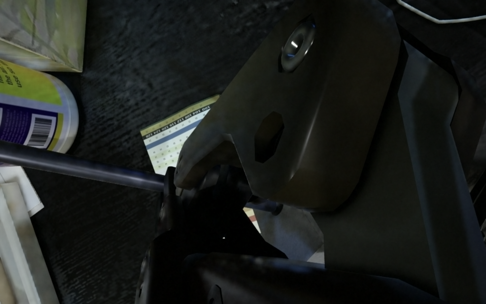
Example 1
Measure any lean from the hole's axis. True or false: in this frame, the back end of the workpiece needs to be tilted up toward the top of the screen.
True
